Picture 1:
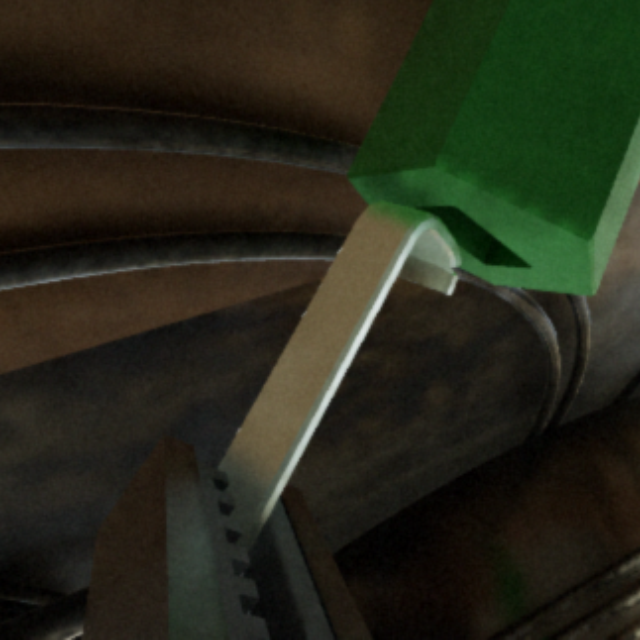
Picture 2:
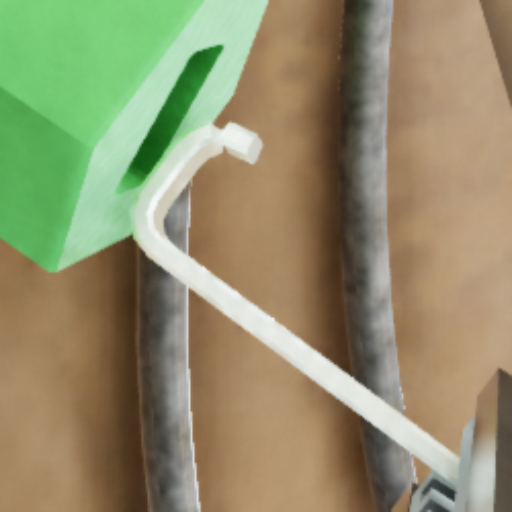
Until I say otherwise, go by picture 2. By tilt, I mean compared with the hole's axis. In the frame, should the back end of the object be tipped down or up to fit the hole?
up

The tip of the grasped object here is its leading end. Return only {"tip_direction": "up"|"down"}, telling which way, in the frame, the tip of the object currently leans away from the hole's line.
{"tip_direction": "up"}

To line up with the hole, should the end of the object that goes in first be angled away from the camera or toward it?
away

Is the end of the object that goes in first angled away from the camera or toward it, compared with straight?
toward

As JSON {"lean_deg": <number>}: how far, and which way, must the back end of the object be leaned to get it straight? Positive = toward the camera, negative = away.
{"lean_deg": 3}

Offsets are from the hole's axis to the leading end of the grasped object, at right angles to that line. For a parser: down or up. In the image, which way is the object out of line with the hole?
down

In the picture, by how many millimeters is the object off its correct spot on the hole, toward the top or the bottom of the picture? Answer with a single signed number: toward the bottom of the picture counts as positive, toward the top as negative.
+4.1 mm

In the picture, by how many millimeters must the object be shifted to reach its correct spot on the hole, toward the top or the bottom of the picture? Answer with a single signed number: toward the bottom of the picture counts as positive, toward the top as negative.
-4.1 mm

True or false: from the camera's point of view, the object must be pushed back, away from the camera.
False
